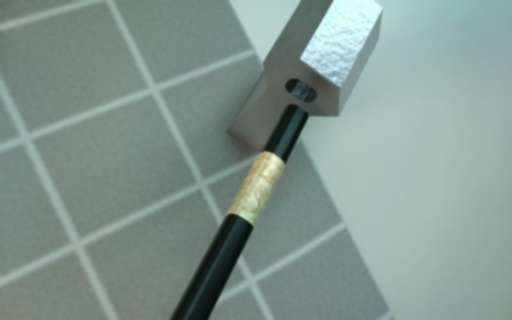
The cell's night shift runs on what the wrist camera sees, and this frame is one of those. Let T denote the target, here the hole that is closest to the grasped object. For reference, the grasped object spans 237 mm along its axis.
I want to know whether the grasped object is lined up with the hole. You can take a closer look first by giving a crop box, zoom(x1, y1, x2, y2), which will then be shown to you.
zoom(220, 30, 380, 190)
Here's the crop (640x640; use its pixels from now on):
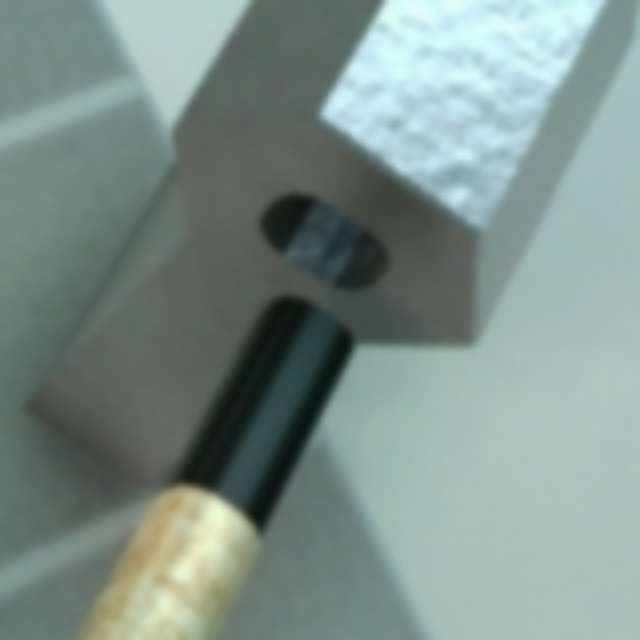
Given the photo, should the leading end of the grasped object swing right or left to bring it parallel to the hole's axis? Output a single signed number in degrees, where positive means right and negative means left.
+1
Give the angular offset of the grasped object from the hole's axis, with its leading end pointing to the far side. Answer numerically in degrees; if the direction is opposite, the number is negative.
+10
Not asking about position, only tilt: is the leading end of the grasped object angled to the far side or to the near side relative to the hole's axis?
far side
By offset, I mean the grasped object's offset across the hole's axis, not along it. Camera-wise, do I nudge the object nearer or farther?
nearer
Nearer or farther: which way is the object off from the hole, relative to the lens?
Farther
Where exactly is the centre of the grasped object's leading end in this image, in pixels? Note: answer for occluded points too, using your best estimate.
(307, 329)
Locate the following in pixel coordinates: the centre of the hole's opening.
(324, 243)
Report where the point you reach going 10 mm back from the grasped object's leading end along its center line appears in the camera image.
(255, 430)
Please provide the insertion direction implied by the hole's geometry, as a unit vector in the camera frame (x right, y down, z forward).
[0.46, -0.81, 0.38]
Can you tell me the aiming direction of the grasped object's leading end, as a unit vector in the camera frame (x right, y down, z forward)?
[0.40, -0.74, 0.53]
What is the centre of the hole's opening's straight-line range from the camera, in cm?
15.2 cm
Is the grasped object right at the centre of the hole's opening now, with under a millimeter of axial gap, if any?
no
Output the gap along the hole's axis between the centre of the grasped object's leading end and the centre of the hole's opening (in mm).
6.0
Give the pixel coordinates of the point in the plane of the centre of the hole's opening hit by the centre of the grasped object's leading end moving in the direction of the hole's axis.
(342, 266)
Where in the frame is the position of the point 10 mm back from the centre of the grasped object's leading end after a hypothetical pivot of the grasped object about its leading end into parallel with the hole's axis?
(246, 439)
